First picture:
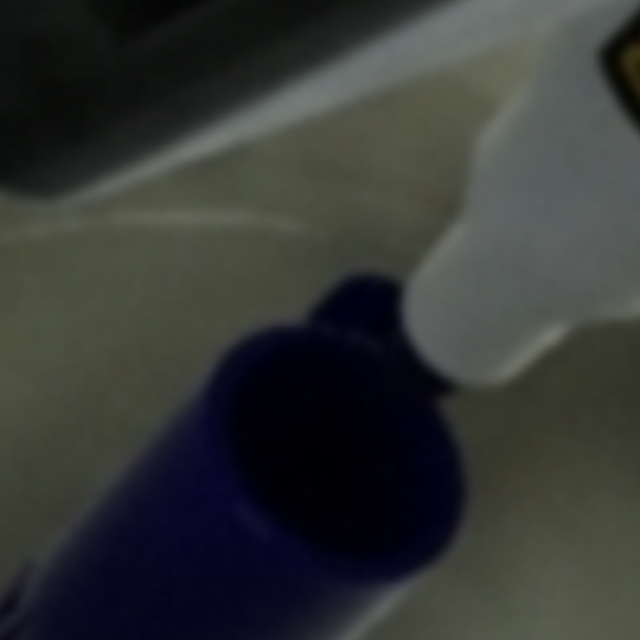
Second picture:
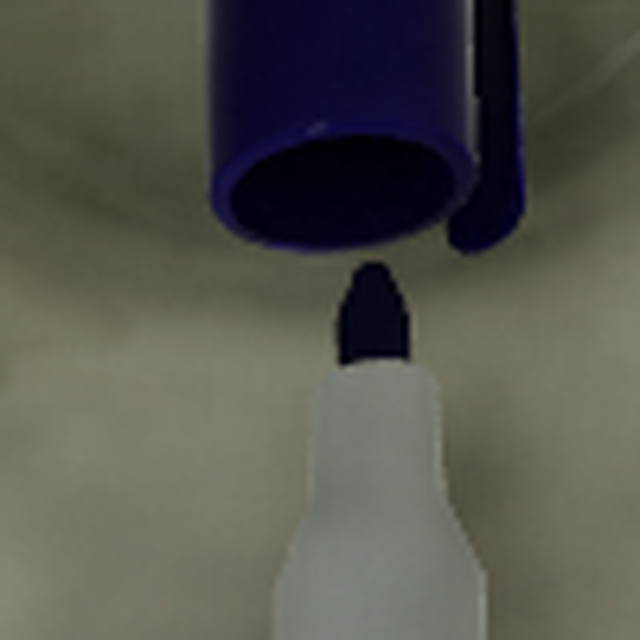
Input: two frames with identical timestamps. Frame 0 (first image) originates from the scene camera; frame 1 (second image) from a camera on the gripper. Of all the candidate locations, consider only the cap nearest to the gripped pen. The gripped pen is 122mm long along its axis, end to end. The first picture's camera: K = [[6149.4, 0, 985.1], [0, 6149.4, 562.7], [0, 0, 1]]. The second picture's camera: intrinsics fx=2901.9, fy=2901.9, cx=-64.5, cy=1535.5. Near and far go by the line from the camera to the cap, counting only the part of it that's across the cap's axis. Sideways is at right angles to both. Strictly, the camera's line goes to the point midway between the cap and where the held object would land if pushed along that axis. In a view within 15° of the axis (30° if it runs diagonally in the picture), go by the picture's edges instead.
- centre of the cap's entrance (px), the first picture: [338, 450]
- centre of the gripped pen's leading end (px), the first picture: [394, 393]
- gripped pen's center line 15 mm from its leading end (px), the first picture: [533, 254]
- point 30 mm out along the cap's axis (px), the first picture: [622, 166]
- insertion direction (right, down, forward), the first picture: [-0.54, 0.46, 0.71]
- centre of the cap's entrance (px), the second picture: [341, 192]
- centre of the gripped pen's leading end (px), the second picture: [371, 261]
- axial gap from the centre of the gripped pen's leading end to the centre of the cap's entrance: 3.2 mm
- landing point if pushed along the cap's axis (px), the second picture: [369, 208]
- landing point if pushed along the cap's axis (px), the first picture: [365, 422]

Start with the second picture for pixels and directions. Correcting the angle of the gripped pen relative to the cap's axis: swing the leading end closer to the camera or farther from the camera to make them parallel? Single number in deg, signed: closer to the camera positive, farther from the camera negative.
0

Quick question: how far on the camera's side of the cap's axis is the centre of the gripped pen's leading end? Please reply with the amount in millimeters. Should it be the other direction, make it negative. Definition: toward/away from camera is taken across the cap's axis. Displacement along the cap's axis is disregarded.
-2.3

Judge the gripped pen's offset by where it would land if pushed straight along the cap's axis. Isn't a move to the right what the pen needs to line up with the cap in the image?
No

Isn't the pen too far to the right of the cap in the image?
Yes
